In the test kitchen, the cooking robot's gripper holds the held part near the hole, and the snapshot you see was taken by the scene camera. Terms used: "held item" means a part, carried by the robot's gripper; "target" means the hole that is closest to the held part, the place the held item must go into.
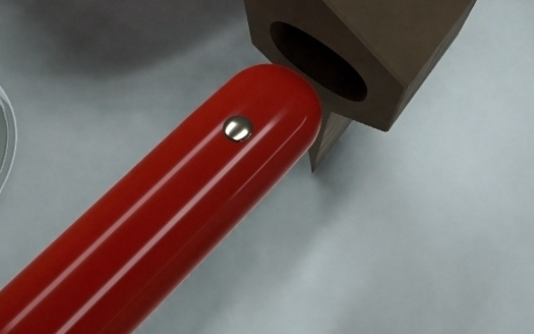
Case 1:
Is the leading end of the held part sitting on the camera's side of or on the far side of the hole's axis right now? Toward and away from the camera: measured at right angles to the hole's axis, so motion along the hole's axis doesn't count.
Far side

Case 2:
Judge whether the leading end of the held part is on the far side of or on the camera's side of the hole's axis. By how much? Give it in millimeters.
Far side, 1.7 mm

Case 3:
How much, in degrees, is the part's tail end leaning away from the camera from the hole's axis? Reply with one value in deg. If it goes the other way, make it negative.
-8.8

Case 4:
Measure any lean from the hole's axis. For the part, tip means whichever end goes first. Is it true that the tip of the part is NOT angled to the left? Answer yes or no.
yes

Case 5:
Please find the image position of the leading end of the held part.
[301, 82]

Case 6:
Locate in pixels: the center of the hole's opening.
[317, 62]

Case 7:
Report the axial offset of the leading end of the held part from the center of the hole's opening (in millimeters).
4.0 mm

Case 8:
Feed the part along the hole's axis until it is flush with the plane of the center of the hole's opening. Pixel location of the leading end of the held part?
[315, 66]
